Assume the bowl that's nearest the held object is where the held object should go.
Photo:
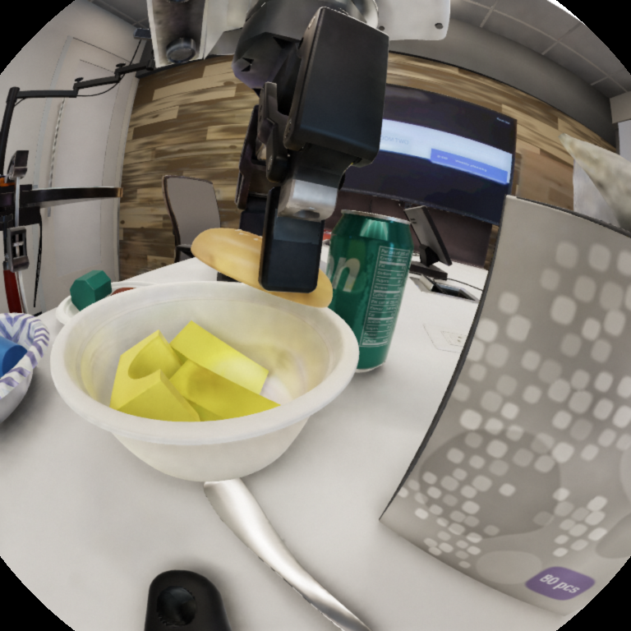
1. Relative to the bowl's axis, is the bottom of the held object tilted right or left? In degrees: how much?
left, 19°
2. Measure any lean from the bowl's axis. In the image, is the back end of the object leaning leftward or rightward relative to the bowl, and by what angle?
Rightward, 19°
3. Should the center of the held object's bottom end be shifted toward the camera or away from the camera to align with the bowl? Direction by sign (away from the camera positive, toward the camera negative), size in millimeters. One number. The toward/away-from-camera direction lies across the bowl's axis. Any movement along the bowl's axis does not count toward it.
-7
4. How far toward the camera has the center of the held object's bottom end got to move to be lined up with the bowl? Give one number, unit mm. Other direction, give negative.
7
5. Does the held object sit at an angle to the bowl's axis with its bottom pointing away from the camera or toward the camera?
toward
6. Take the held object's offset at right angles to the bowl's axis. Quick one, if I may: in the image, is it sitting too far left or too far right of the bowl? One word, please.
right
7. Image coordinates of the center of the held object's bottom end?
(259, 276)
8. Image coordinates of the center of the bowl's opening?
(201, 321)
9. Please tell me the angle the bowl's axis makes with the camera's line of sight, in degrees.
67°
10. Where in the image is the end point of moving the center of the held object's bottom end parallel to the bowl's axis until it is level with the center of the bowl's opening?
(257, 317)
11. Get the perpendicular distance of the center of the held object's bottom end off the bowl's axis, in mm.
30 mm
